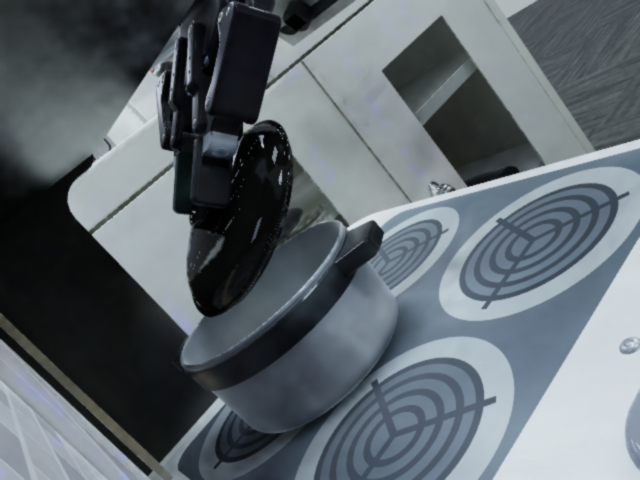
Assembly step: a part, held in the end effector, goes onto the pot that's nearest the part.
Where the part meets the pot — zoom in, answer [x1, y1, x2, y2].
[150, 80, 510, 440]
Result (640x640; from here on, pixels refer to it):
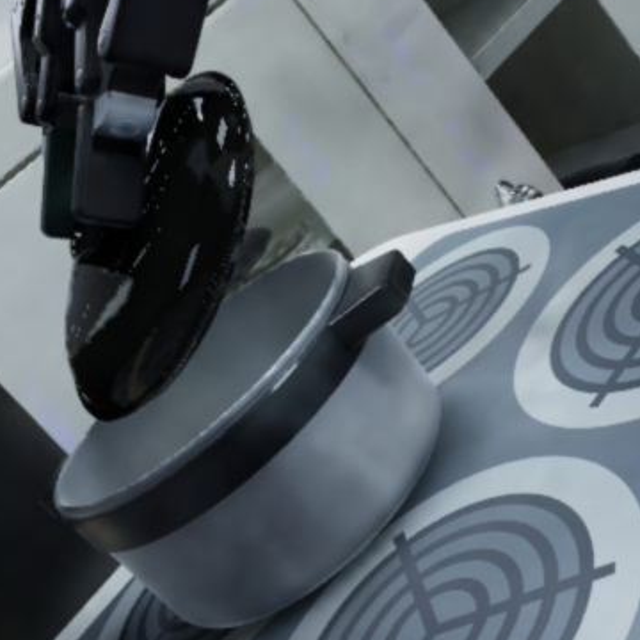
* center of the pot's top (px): (195, 371)
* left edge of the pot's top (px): (51, 498)
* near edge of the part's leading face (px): (230, 279)
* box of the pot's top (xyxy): [53, 247, 342, 511]
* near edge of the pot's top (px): (225, 414)
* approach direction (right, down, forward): [0.63, 0.74, 0.24]
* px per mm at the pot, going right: 3.1
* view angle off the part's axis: 68°
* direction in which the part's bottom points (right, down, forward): [0.82, 0.29, 0.49]
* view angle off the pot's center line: 76°
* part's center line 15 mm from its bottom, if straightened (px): (135, 214)
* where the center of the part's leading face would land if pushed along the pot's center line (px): (228, 319)
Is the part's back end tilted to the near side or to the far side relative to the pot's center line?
near side
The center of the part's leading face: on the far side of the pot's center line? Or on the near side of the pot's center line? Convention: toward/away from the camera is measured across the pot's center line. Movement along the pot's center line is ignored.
far side
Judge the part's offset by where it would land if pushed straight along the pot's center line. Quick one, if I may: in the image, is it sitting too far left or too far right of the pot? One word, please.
right
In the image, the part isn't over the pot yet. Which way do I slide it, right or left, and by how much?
Left, 19.8 mm
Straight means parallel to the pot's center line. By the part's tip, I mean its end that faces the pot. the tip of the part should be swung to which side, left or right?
left
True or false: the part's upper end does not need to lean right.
false
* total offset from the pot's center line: 30.9 mm
